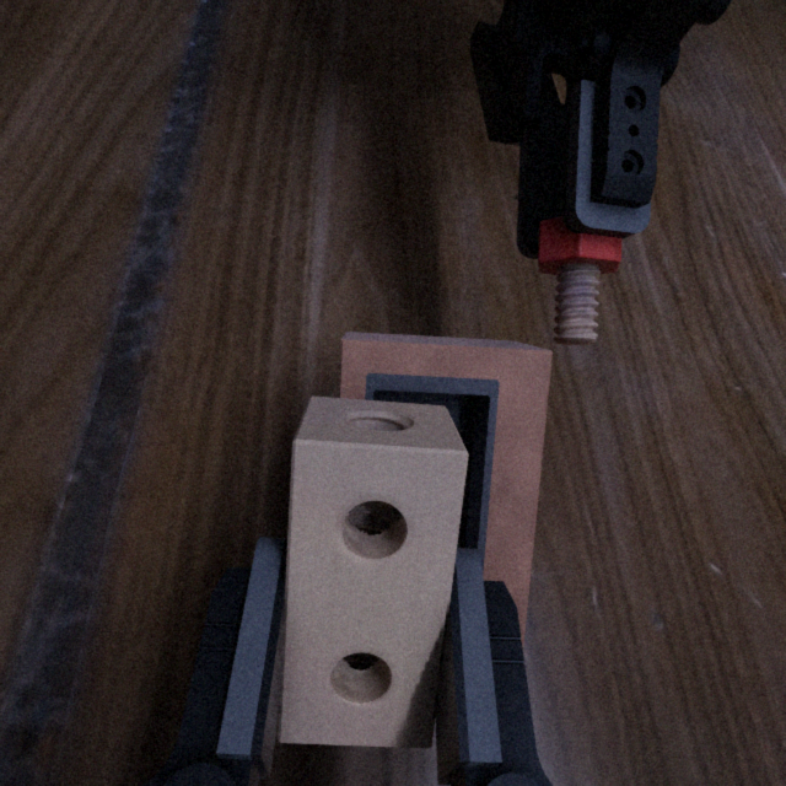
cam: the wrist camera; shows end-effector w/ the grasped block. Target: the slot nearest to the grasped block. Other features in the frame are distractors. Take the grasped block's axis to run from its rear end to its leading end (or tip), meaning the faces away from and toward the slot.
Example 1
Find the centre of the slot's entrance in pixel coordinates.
x=424, y=506
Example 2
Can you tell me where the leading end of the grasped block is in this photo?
x=367, y=529
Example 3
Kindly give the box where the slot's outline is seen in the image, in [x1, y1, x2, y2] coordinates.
[361, 389, 490, 616]
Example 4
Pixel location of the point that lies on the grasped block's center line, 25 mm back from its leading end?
x=367, y=592
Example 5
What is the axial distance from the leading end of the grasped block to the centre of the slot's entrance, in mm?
23.6 mm
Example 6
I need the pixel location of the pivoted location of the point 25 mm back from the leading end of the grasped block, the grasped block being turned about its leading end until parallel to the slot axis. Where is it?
x=367, y=581
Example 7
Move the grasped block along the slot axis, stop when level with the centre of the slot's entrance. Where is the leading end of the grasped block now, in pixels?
x=367, y=496
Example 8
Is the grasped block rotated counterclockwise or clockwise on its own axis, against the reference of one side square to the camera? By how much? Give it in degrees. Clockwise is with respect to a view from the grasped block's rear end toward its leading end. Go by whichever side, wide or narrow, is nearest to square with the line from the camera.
Clockwise, 4 deg
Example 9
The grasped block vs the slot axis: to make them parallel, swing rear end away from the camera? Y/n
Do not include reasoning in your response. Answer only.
No
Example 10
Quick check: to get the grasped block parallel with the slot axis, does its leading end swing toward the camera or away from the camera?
Away
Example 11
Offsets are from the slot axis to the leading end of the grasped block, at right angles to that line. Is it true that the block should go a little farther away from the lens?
Yes
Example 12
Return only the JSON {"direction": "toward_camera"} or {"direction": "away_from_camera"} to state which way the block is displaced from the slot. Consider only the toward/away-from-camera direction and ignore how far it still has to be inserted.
{"direction": "toward_camera"}
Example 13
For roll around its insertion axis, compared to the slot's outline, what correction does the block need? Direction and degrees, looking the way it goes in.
Counterclockwise 2°
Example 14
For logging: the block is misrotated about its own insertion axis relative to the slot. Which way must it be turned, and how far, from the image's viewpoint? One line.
counterclockwise 2 degrees
